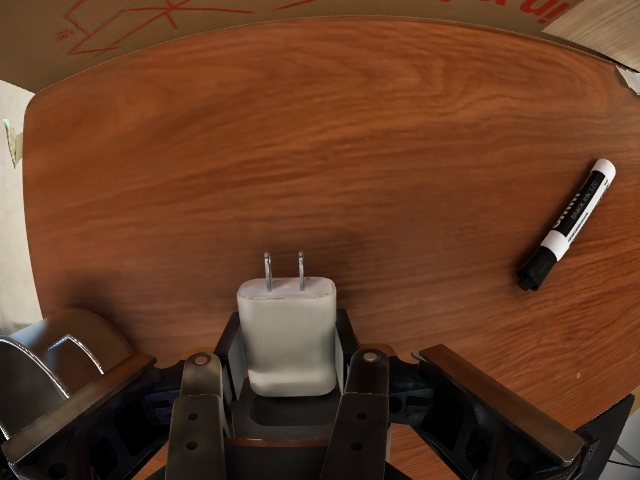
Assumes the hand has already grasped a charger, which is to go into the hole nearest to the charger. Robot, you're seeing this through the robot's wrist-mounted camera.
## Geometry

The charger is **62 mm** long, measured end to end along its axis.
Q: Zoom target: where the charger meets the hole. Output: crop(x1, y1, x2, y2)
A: crop(140, 170, 450, 480)
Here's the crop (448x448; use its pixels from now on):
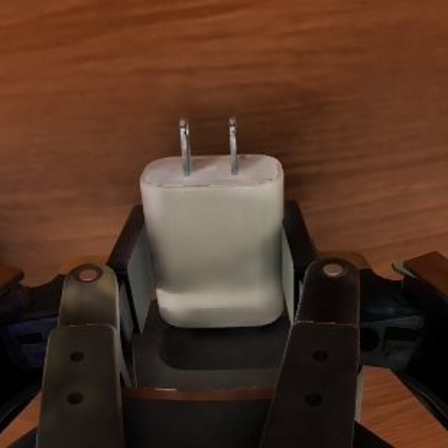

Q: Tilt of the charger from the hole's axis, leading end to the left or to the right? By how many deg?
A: 0 degrees

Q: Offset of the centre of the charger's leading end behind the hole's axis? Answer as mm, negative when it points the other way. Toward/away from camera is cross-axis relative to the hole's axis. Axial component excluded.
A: 16.2

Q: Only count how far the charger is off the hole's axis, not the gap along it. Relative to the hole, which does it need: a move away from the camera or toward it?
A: toward

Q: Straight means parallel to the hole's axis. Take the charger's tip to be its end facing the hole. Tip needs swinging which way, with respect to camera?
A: Toward the camera.

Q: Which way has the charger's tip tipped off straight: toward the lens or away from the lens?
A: Away from the lens, by 8°.
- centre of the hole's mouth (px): [231, 341]
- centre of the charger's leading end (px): [221, 304]
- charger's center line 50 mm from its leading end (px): [210, 159]
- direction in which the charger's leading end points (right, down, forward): [0.02, 0.97, 0.24]
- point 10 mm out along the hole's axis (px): [229, 313]
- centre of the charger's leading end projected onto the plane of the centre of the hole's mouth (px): [222, 313]
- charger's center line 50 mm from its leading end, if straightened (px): [209, 152]
